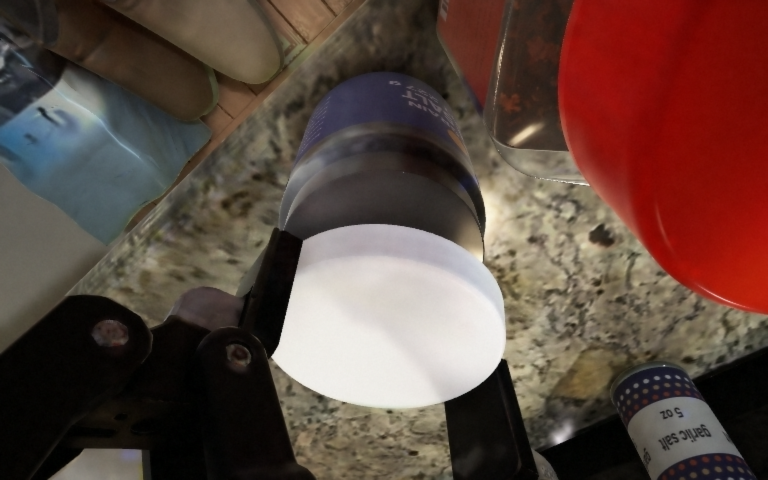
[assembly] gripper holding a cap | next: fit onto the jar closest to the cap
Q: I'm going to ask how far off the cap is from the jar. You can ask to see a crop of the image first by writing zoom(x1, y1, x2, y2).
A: zoom(250, 110, 590, 450)
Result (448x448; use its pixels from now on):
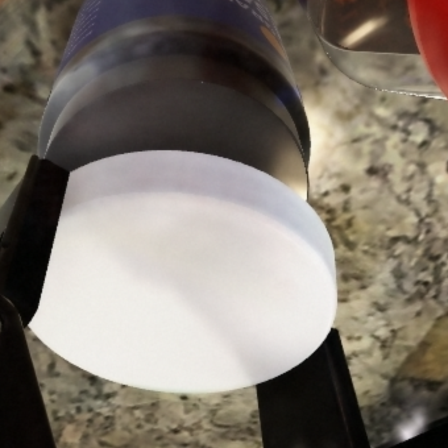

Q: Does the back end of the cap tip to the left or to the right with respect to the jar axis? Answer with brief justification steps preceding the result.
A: Leading end at (176, 267)
10 mm back along its center line: (171, 305)
If it were straight, that would be at (176, 301)
The difference has a component of 5.7 px to the left
At about 4.98 px/mm, that's 5.7 / 4.98 = 1.1 mm
Its back end leans asin(1.1 / 10) = 6° that way, so its leading end points to the right
Answer: left

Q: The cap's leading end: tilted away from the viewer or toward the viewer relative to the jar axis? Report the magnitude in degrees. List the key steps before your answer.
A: If it were straight, the cap would be seen about 43° from end-on
It's seen about 51° from end-on
Its back end leans 51 - 43 = 8° away from the viewer, so its leading end points toward the viewer
Answer: 8° toward

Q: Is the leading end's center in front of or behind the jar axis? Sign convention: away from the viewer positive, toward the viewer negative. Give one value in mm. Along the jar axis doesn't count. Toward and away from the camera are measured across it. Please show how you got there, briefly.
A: Leading end at (176, 267), jar at (174, 202)
Gap along the axis ≈ 8.7 mm
Pushed straight on, it lands at (175, 240)
Its miss has a component of 38.4 px away from the viewer
Scale that way ≈ 3.54 px/mm
Offset = 38.4 / 3.54 = 10.8 mm
Answer: 10.8
